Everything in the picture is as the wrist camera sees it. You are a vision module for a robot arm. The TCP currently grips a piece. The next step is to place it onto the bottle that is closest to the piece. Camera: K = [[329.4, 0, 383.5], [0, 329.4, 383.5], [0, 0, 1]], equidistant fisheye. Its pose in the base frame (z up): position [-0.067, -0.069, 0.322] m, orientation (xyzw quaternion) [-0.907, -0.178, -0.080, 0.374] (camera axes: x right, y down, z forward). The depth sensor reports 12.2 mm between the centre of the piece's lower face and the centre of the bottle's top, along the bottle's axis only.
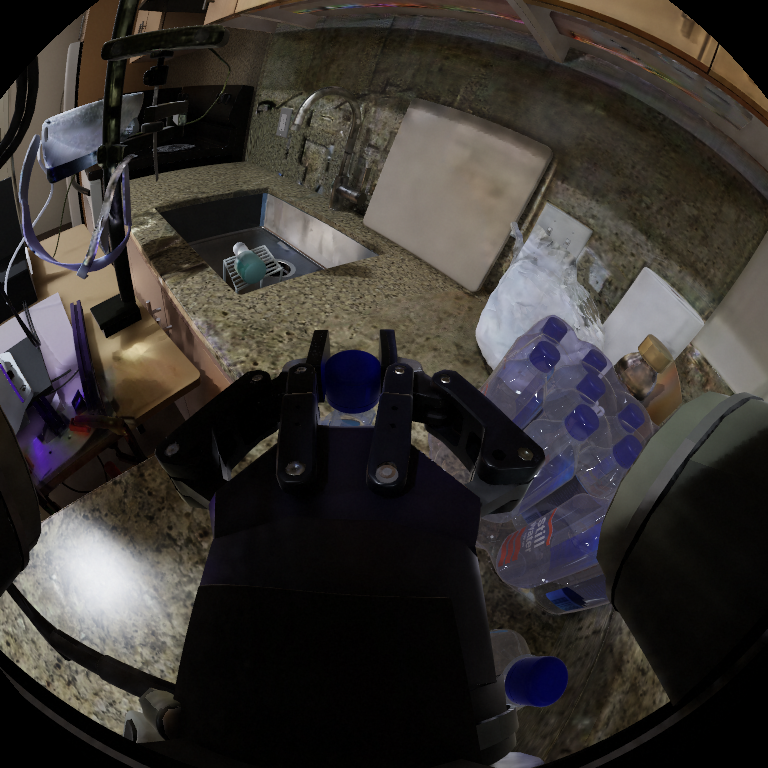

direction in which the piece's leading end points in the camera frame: [-0.06, 0.76, 0.65]

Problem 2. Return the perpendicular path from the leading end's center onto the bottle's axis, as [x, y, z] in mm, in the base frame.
[4.3, -0.5, 0.0]
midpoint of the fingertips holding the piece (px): [354, 346]
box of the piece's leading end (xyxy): [325, 376, 380, 414]
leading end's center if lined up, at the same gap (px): [360, 398]
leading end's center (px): [353, 394]

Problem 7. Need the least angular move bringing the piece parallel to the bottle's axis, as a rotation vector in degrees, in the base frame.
[3, 14, 0]

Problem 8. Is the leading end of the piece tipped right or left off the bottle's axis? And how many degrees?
right, 13.9°
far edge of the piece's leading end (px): [359, 377]
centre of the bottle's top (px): [355, 411]

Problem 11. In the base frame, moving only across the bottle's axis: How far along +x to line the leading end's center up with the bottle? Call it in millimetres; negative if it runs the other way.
4.3

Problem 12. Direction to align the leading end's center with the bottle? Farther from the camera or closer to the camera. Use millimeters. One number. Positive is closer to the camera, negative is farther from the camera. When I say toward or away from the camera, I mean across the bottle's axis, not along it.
0.8
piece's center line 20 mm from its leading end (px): [352, 364]
